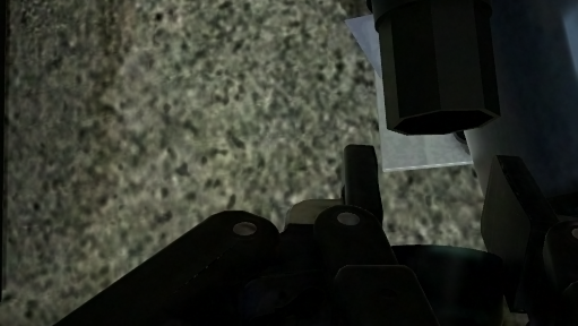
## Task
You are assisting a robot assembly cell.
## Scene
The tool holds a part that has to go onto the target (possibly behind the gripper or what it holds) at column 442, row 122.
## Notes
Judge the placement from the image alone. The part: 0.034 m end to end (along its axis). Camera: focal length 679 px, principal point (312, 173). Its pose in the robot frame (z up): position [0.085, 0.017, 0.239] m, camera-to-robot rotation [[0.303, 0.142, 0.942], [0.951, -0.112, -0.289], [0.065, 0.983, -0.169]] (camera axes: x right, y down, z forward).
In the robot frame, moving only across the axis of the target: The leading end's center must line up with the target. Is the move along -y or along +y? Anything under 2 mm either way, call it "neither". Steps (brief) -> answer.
Move right ≈ 5.2 mm, along [0.12, 0.99, 0.00]
Move farther from the camera ≈ -2.0 mm, along [0.99, -0.12, 0.00]
y: 5.2 × 0.99 + -2.0 × -0.12 = 5.4 mm
Final answer: +y
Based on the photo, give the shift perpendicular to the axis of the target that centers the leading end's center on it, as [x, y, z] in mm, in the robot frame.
[-1.4, 5.4, 0.0]
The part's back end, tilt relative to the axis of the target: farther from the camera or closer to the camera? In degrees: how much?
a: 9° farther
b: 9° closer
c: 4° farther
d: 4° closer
b
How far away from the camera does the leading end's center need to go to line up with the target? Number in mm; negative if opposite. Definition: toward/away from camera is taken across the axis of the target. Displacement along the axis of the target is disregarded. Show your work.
Leading end at (432, 259), target at (442, 122)
Gap along the axis ≈ 30.9 mm
Pushed straight on, it lands at (420, 127)
Its miss has a component of 2.0 px farther from the camera
Scale that way ≈ 0.96 px/mm
Offset = 2.0 / 0.96 = 2.1 mm
Final answer: -2.1
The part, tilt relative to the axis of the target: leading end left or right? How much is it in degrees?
6° right
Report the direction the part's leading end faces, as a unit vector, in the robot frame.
[0.17, 0.09, -0.98]
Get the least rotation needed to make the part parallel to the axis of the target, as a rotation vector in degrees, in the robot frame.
[-5, 10, 0]
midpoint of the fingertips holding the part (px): (427, 183)
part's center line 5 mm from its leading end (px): (432, 281)
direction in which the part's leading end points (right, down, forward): [0.08, -0.95, 0.30]
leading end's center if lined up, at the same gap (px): (455, 257)
